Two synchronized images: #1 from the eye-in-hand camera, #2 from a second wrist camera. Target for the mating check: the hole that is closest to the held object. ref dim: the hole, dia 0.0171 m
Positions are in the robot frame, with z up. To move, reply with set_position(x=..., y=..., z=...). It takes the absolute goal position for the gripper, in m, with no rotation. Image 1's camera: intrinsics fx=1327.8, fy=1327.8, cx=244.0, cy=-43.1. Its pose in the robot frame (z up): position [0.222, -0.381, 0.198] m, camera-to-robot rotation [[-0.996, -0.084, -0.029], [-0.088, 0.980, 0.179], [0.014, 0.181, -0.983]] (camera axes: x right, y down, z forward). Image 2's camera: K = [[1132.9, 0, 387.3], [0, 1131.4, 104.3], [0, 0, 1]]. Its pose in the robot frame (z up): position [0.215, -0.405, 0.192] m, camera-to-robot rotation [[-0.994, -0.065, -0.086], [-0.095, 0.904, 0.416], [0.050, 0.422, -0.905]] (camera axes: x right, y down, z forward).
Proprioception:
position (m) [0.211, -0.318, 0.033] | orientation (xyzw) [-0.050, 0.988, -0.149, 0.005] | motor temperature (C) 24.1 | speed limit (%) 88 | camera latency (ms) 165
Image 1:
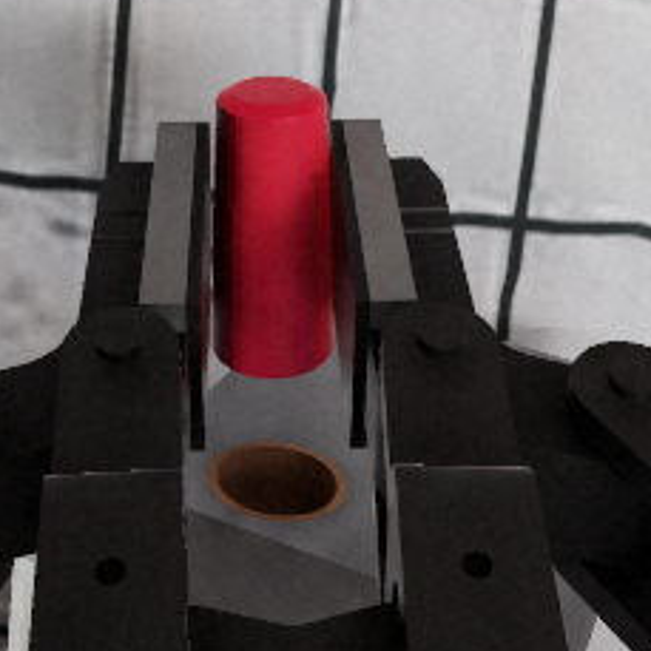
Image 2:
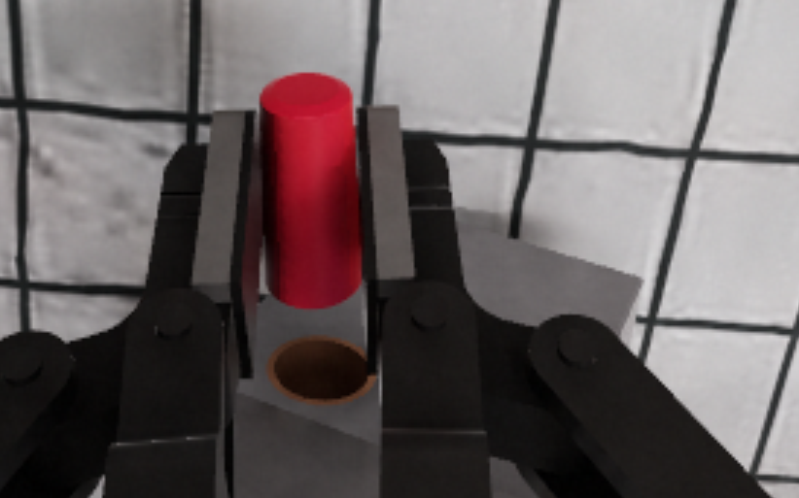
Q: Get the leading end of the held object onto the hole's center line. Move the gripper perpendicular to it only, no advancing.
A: set_position(x=0.208, y=-0.318, z=0.027)

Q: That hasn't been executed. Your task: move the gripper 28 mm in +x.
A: set_position(x=0.239, y=-0.318, z=0.033)
